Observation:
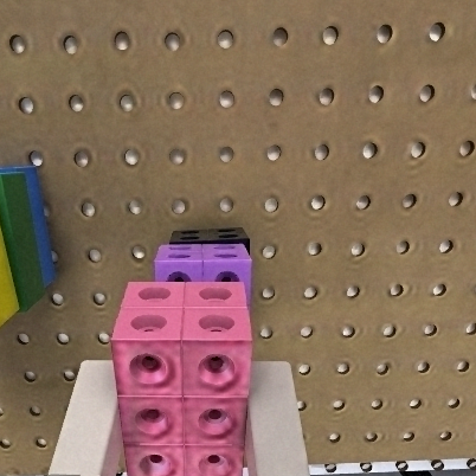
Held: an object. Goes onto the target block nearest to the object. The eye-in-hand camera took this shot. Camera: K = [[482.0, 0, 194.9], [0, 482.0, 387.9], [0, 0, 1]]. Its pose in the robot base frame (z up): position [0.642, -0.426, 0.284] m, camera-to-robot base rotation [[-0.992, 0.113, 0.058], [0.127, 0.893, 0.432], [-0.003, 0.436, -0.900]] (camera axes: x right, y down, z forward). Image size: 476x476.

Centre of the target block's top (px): (203, 328)
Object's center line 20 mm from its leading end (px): (185, 384)
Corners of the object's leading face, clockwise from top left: (127, 281), (243, 281), (236, 415), (140, 414)
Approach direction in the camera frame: [0.00, -0.44, 0.90]
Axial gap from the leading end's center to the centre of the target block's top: 0.031 m
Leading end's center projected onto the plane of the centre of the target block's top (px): (188, 328)
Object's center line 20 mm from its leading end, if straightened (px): (186, 375)
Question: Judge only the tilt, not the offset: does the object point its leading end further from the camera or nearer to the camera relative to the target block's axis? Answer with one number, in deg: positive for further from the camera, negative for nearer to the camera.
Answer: -10.3
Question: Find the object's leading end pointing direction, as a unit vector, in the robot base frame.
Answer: [-0.04, -0.18, -0.98]
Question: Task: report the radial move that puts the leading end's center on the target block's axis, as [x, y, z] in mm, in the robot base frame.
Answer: [-6.5, 0.5, 0.0]
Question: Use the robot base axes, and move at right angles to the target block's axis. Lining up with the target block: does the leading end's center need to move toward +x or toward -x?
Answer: -x
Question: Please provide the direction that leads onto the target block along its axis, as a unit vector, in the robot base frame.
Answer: [0.00, 0.00, -1.00]
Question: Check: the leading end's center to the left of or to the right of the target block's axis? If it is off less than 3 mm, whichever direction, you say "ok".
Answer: Left
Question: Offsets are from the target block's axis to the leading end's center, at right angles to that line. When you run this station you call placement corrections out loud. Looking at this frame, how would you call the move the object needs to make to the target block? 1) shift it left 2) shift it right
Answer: 2
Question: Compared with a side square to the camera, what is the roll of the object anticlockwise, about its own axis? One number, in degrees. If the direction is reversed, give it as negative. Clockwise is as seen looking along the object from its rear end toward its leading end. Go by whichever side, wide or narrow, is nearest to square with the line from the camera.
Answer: 3.6
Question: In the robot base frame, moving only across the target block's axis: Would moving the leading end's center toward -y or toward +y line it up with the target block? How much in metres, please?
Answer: 0.001 m +y
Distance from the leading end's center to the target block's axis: 0.006 m
